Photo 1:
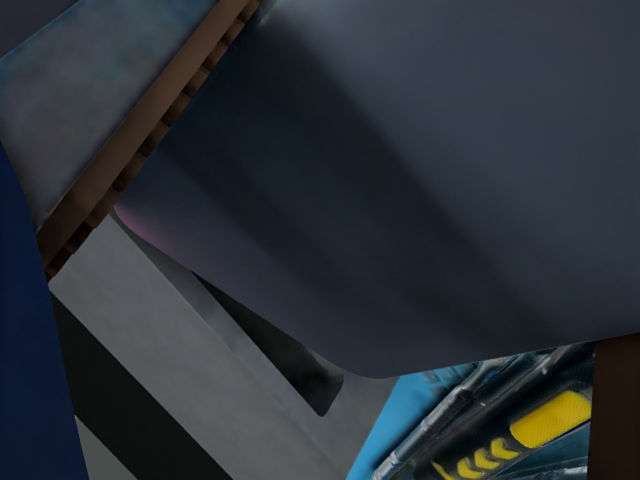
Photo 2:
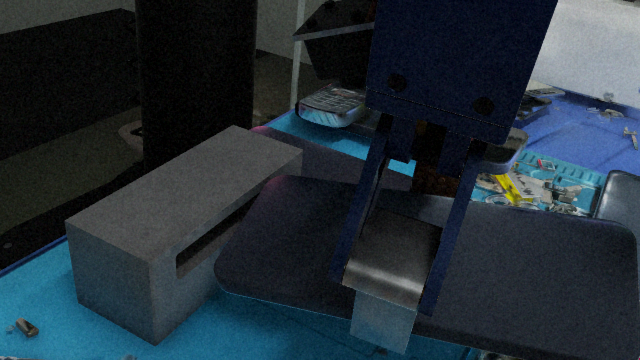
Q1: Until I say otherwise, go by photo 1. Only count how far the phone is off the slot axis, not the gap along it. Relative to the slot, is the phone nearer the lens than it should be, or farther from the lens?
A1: Nearer

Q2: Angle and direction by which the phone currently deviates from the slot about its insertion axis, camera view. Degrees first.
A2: 12° counterclockwise

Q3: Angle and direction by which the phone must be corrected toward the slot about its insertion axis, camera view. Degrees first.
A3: 12° clockwise

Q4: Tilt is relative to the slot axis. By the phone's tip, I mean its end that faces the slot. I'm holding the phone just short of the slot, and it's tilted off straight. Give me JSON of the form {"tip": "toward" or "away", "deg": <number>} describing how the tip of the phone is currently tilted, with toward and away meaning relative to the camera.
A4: {"tip": "away", "deg": 11}

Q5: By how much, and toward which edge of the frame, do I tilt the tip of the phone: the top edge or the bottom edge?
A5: 4° toward the top edge

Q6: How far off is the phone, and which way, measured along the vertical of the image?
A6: 0.7 mm toward the bottom

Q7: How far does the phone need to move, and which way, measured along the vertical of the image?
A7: 0.7 mm toward the top

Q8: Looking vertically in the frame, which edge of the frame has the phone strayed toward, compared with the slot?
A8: The bottom edge
